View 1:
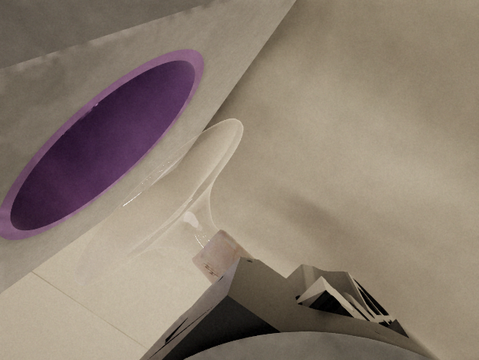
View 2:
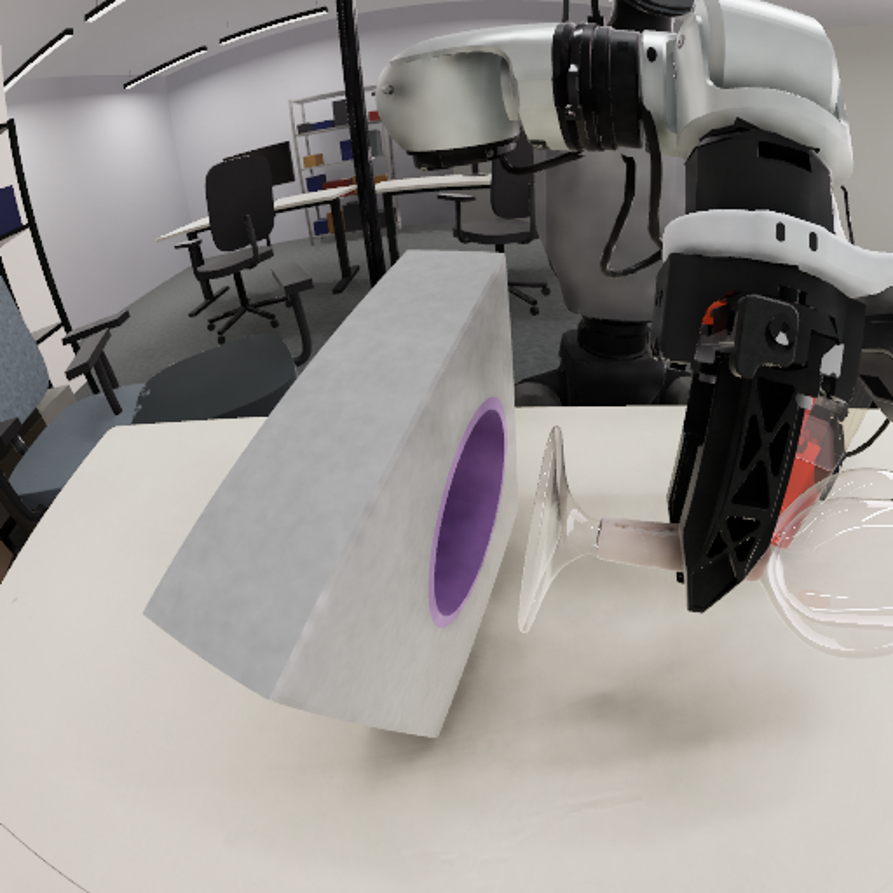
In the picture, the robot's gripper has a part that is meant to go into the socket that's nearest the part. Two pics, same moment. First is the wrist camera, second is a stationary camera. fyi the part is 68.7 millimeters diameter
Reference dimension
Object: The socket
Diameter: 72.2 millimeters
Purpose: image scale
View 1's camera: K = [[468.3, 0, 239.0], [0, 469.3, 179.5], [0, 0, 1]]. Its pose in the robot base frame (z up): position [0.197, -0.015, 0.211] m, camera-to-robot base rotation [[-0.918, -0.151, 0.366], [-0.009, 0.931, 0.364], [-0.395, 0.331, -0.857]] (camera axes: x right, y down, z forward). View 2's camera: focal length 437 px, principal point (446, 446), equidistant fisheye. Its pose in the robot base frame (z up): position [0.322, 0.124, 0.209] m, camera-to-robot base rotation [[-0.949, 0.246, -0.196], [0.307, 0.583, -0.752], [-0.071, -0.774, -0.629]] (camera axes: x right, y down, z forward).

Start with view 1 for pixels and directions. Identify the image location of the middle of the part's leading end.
(162, 200)
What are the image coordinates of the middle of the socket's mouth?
(111, 148)
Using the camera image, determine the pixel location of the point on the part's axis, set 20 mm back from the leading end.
(208, 245)
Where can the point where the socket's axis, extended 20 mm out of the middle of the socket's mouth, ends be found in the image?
(156, 193)
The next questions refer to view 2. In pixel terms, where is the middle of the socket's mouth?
(475, 514)
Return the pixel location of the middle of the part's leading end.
(540, 529)
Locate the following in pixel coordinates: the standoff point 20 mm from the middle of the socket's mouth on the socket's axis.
(532, 527)
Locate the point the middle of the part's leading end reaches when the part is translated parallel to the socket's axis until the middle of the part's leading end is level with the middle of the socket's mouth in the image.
(475, 514)
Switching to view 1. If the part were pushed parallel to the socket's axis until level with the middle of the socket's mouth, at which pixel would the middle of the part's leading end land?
(111, 148)
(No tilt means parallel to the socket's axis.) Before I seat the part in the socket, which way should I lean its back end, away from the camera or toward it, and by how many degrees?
Away from the camera, by 4 degrees.
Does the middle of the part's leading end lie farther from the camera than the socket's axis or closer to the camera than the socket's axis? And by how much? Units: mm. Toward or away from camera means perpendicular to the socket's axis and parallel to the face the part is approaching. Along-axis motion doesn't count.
farther, 0.2 mm
